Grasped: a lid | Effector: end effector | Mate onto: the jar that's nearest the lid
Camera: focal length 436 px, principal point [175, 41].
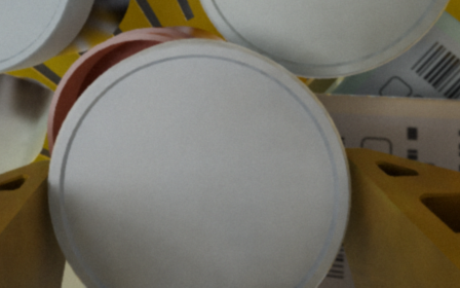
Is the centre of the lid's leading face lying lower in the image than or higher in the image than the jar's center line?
lower
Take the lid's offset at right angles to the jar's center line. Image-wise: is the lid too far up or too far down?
Too far down
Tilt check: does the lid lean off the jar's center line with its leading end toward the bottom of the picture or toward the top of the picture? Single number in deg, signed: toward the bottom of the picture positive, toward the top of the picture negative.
0
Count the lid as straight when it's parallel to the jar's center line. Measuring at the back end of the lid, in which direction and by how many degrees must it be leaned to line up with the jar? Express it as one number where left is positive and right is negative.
+8°
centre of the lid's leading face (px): [196, 167]
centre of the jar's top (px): [143, 137]
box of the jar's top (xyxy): [47, 34, 246, 238]
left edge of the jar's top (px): [46, 132]
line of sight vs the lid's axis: 18°
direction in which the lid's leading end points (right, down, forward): [0.05, -0.04, 1.00]
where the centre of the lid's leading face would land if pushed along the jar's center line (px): [201, 155]
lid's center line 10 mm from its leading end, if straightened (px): [189, 184]
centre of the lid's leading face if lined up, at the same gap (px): [134, 146]
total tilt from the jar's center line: 8°
